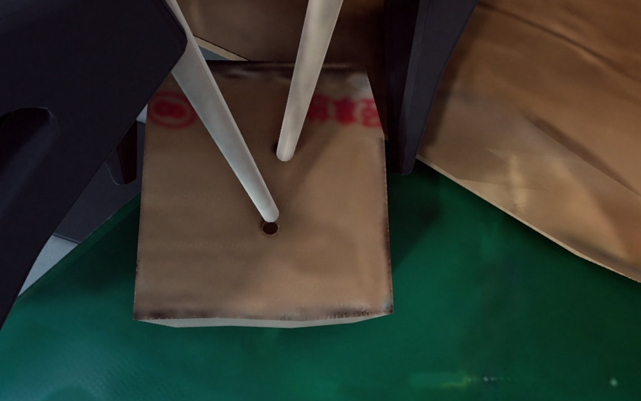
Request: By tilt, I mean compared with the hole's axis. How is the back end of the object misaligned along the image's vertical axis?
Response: Tilted up
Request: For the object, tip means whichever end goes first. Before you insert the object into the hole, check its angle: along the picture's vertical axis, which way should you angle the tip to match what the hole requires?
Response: Up
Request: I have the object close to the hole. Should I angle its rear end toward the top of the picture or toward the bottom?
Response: Bottom
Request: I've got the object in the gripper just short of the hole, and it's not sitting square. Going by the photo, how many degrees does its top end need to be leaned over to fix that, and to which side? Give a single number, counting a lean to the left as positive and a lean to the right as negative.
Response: -7°
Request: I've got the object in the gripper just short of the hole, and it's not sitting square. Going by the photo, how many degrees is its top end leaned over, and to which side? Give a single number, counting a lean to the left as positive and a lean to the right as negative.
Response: 7°
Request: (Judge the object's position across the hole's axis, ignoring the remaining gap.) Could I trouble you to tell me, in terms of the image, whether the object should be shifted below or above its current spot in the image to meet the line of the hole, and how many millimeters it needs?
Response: Below, 3.4 mm
